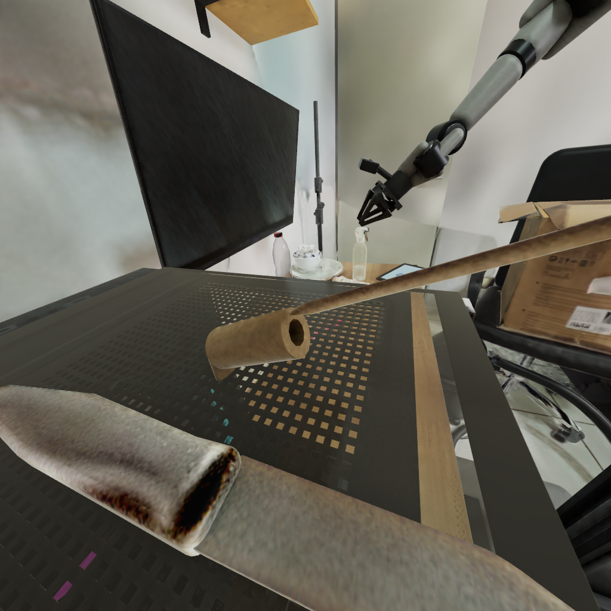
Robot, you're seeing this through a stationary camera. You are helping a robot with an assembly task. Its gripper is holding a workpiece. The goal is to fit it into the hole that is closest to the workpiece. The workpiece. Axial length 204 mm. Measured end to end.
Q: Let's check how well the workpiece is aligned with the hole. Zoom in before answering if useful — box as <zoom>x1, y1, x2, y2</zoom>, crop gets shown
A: <zoom>260, 250, 370, 360</zoom>
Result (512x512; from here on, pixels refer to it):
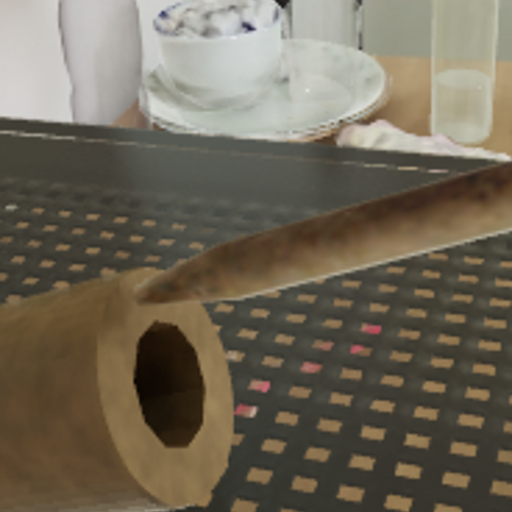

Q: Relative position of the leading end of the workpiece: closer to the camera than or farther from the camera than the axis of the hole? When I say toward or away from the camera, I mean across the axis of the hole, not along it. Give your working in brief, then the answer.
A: Leading end at (139, 295), hole at (171, 383)
Gap along the axis ≈ 1.7 mm
Pushed straight in, it lands at (121, 300)
Its miss has a component of 29.9 px closer to the camera
Scale that way ≈ 7.25 px/mm
Offset = 29.9 / 7.25 = 4.1 mm
=> closer

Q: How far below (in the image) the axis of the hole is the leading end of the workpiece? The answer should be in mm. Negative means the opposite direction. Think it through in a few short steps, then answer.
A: Leading end at (139, 295), hole at (171, 383)
Gap along the axis ≈ 1.7 mm
Pushed straight in, it lands at (121, 300)
Its miss has a component of 92.8 px up in the image
Scale that way ≈ 13.04 px/mm
Offset = 92.8 / 13.04 = 7.1 mm
=> -7.1
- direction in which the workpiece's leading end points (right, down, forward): [-0.84, 0.23, 0.50]
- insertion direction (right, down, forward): [-0.84, 0.23, 0.49]
